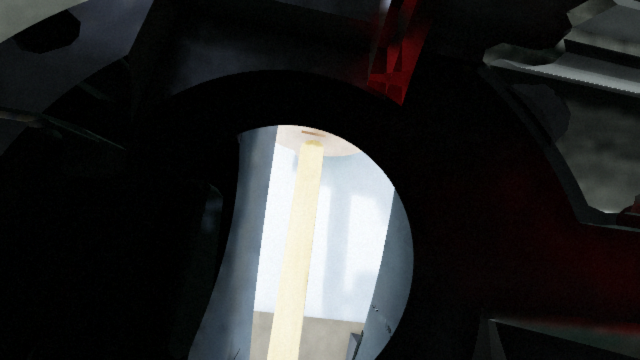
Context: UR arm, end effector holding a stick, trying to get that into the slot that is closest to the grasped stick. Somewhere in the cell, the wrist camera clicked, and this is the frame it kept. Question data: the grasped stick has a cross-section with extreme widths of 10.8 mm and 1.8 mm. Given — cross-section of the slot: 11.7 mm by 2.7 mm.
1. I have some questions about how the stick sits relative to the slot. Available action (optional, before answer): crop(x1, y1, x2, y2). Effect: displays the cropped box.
crop(260, 120, 370, 230)
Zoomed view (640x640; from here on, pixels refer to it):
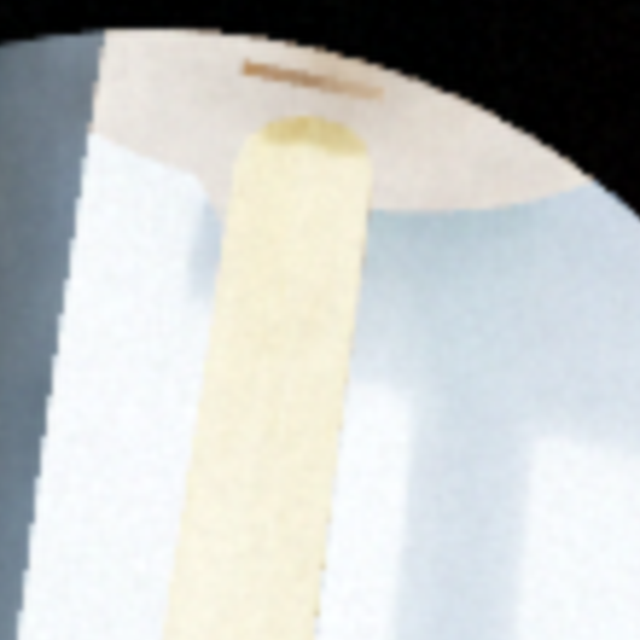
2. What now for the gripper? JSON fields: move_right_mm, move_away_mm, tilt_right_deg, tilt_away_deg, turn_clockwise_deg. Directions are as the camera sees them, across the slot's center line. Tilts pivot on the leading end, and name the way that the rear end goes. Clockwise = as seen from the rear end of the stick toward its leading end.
{"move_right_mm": -0.4, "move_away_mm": -0.2, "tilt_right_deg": -1, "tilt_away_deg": 2, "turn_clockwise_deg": 15}
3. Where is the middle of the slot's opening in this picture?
(313, 81)
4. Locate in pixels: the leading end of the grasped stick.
(312, 120)
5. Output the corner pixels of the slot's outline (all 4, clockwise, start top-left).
(242, 59), (388, 88), (382, 102), (240, 74)
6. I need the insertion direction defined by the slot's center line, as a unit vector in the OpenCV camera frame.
[0.15, -0.96, 0.24]
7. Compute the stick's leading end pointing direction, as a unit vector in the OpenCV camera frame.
[0.12, -0.95, 0.27]
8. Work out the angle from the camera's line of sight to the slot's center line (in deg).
64.5°
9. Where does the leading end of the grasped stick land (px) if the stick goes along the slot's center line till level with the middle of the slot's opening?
(318, 83)
